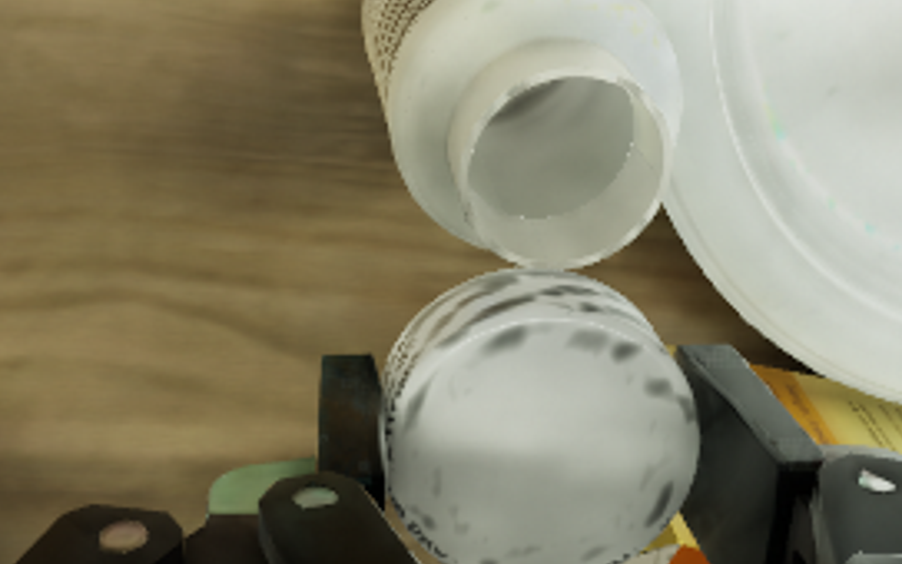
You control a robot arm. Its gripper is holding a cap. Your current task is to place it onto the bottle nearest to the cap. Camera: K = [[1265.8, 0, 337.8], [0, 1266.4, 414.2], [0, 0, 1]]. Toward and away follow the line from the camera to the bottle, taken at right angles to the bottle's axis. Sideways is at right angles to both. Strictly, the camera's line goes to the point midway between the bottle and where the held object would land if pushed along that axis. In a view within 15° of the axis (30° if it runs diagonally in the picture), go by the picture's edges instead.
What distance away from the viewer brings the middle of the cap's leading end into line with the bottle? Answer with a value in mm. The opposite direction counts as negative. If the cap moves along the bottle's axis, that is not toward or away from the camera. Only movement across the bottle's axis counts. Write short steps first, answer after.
Leading end at [521, 399], bottle at [565, 174]
Gap along the axis ≈ 27.2 mm
Pushed straight on, it lands at [489, 302]
Its miss has a component of 86.2 px away from the viewer
Scale that way ≈ 5.97 px/mm
Offset = 86.2 / 5.97 = 14.4 mm
=> -14.4

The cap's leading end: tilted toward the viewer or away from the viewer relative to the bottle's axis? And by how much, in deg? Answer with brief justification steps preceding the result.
Leading end at [521, 399]
10 mm back along its center line: [533, 432]
If it were straight, that would be at [536, 442]
The difference has a component of 9.5 px toward the viewer
At about 6.33 px/mm, that's 9.5 / 6.33 = 1.5 mm
Its rear end leans asin(1.5 / 10) = 9° that way, so its leading end points away from the viewer
=> away, 9 degrees

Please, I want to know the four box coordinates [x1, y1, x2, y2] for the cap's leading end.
[378, 264, 665, 522]

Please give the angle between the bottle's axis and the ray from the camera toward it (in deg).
27 degrees

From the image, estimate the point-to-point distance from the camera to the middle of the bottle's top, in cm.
18.8 cm

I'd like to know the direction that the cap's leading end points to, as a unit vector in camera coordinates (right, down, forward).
[-0.02, -0.43, 0.90]

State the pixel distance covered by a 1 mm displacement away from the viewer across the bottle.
6.3
